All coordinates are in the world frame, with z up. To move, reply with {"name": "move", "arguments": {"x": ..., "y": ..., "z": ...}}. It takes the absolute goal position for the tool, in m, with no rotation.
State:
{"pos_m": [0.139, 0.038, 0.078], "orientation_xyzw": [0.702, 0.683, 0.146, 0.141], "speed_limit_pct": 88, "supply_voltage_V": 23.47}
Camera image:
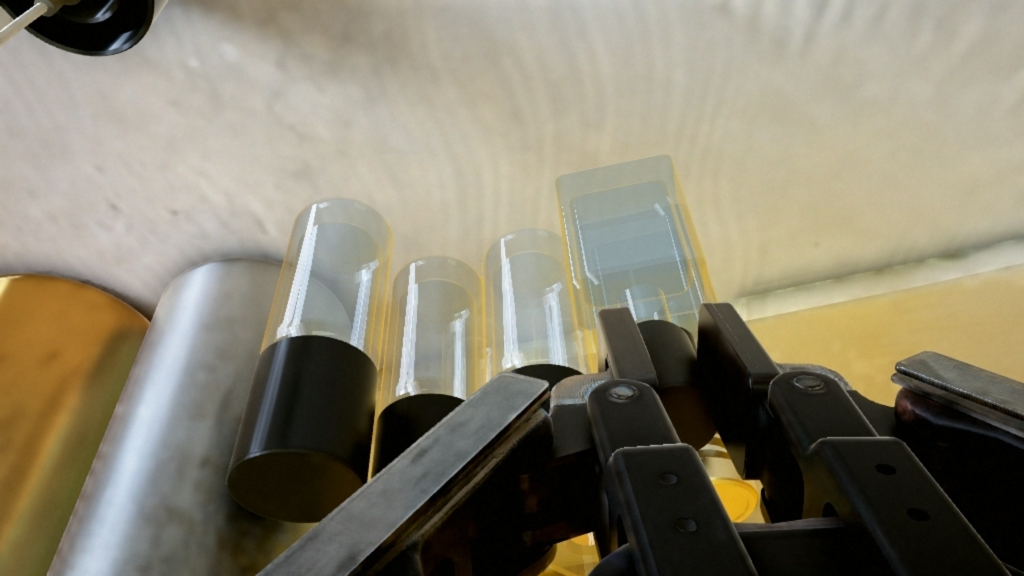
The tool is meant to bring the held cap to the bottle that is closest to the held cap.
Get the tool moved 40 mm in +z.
{"name": "move", "arguments": {"x": 0.139, "y": 0.038, "z": 0.118}}

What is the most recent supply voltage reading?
23.47 V

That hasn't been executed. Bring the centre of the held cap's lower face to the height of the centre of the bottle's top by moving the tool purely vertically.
{"name": "move", "arguments": {"x": 0.139, "y": 0.038, "z": 0.069}}
